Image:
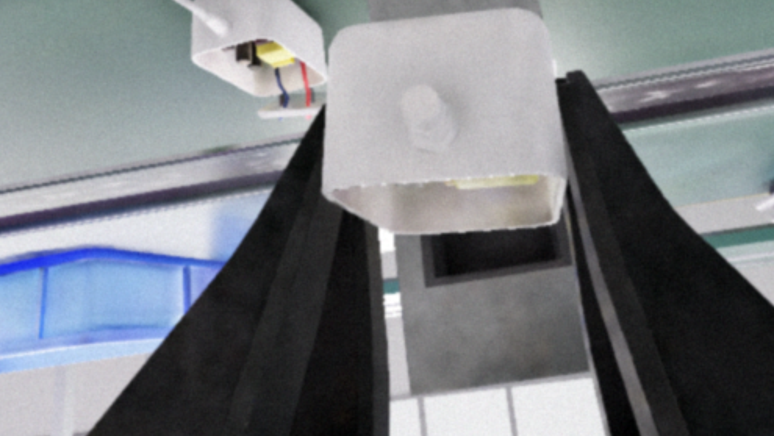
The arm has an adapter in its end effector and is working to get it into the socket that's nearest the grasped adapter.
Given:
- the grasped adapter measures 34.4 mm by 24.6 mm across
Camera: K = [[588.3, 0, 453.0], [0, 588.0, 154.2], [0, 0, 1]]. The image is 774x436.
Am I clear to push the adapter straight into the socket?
Not yet. Roll the adapter 6° anticlockwise, as seen from its back end. Shift the adapter 0.001 m to the right and 0.002 m toward the bottom of the picture. Then slide it straight in.
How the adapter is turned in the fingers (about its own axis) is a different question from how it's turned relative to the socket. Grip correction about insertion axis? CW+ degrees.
-3°
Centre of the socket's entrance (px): (490, 222)
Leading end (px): (471, 174)
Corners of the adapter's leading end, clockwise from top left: (404, 126), (534, 115), (543, 226), (406, 235)
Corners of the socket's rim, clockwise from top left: (423, 188), (544, 168), (562, 258), (434, 278)
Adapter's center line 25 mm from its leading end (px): (455, 141)
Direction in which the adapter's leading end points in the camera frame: [0.14, 0.26, 0.96]
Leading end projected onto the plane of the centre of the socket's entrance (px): (487, 214)
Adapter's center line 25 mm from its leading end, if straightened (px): (456, 139)
